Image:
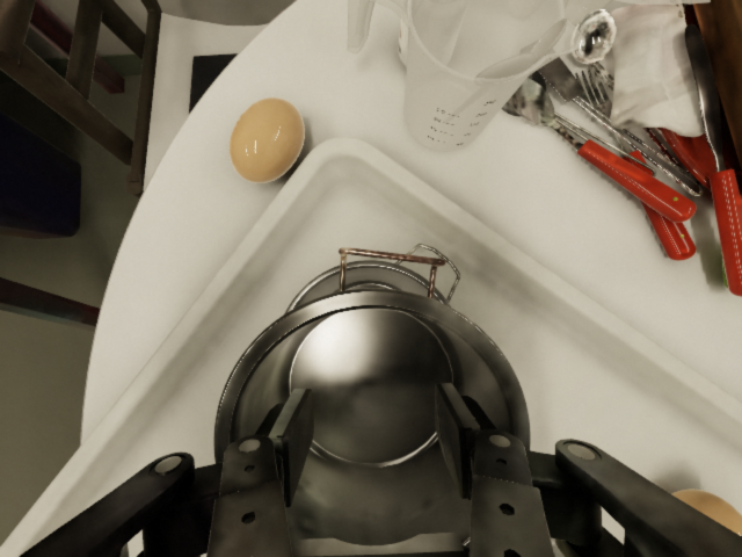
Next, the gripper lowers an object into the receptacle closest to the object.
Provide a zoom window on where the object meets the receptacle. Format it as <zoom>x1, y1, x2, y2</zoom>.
<zoom>140, 117, 580, 557</zoom>
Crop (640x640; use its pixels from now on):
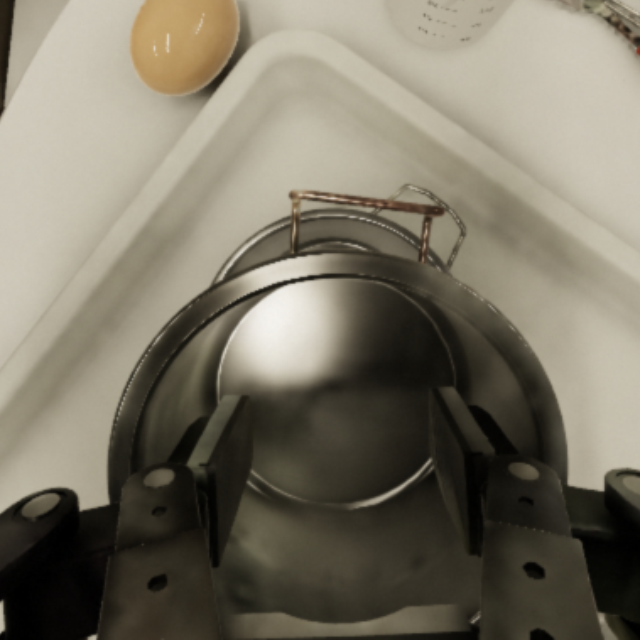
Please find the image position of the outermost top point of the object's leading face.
(336, 262)
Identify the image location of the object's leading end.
(336, 390)
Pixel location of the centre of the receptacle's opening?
(334, 346)
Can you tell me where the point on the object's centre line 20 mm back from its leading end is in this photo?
(337, 422)
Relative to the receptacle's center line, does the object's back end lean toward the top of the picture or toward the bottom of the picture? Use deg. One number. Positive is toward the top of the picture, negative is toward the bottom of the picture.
-11
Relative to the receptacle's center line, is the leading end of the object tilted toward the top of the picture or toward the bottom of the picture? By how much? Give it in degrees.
11° up
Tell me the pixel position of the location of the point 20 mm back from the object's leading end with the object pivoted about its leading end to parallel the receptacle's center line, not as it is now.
(337, 408)
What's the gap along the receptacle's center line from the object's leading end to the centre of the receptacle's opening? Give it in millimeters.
Unclear from nearly end-on: roughly 1 to 18 mm. A side view would settle it.
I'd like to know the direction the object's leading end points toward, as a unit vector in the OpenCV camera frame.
[-0.01, -0.08, 1.00]
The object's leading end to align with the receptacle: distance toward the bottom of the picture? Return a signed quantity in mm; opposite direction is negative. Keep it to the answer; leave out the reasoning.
-12.7
